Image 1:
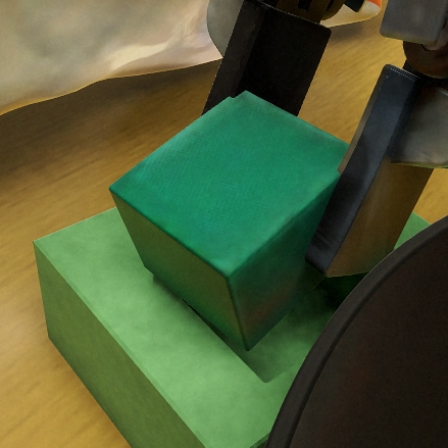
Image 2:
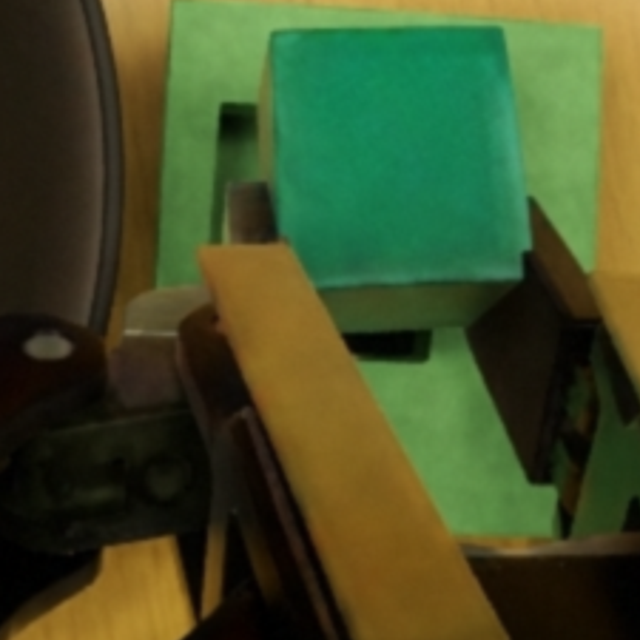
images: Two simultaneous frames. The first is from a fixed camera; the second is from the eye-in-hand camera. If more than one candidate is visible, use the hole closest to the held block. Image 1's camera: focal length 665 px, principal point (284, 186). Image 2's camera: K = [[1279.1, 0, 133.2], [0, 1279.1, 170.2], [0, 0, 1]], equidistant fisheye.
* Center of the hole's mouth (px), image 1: (280, 285)
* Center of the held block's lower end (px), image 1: (255, 251)
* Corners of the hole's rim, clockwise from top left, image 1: (159, 275), (290, 209), (398, 294), (266, 386)
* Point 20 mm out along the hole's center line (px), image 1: (291, 211)
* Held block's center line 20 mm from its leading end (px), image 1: (240, 185)
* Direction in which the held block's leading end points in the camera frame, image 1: [0.10, 0.67, 0.74]
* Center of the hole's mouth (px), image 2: (324, 233)
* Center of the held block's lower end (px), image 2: (369, 213)
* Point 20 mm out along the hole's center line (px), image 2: (339, 230)
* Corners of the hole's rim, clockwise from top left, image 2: (216, 100), (444, 114), (431, 365), (201, 353)
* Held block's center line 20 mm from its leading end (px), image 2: (392, 164)
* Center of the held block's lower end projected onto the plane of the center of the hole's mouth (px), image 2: (362, 215)
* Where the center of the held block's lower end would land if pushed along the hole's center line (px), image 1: (252, 276)
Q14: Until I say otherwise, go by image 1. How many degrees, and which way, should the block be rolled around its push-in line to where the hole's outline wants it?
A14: 5° clockwise.
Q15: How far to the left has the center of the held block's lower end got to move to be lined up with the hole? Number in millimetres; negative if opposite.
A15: -6
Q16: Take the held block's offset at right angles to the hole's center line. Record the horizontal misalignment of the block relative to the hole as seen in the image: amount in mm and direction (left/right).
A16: 6 mm left
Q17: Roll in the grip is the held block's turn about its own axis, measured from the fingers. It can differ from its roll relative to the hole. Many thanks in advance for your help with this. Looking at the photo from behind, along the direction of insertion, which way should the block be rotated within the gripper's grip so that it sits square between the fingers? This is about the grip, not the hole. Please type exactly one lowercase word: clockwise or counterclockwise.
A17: clockwise
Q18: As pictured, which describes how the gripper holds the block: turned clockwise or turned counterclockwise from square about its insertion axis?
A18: It's held turned counterclockwise from square.
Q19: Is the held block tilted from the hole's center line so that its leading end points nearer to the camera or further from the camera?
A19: Further
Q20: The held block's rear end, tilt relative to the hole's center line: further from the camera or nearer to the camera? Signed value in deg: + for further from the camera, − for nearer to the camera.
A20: -11
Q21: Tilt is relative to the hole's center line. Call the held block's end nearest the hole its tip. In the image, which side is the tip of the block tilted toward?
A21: Right
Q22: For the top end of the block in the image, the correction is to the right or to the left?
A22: right
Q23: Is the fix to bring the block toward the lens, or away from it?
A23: Toward the lens, 2 mm.
